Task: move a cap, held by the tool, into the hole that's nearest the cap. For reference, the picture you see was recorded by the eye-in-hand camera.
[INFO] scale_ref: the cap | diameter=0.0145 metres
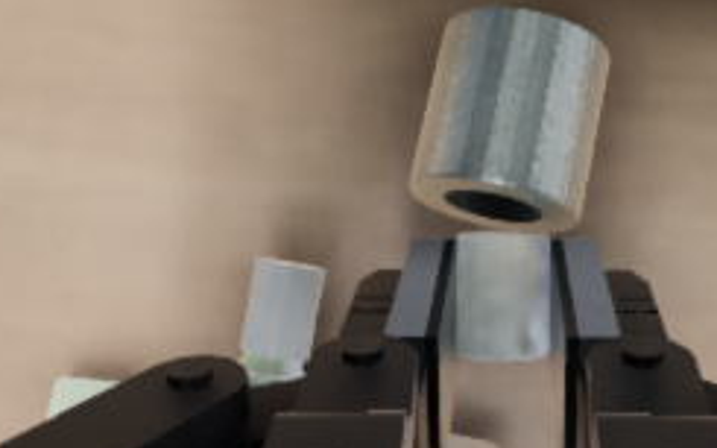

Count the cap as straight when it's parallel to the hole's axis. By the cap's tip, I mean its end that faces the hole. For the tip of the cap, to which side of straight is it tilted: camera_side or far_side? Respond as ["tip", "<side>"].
["tip", "camera_side"]

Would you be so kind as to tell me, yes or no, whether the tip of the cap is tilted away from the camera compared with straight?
No

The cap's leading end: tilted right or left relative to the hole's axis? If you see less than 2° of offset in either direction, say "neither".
left

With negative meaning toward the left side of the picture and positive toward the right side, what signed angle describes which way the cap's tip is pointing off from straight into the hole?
-11°

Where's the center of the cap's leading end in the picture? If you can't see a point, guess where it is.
[502, 233]

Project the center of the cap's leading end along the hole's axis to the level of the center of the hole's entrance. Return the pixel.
[507, 212]

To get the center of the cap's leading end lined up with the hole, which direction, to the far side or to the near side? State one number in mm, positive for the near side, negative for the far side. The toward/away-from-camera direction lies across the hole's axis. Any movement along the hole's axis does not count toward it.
1.6

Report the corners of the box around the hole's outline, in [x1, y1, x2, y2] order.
[443, 190, 542, 222]

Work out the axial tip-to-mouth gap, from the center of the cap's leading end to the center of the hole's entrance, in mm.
3.4 mm

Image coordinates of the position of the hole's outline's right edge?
[543, 217]

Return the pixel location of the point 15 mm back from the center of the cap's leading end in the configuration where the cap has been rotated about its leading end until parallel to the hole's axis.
[483, 328]

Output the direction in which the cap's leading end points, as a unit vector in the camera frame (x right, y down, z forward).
[0.01, -1.00, 0.00]

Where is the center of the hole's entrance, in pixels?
[493, 206]

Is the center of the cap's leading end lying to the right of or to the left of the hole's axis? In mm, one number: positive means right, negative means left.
2.3

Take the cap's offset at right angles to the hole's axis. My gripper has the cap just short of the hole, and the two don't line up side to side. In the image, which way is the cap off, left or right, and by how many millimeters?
Right, 2.3 mm
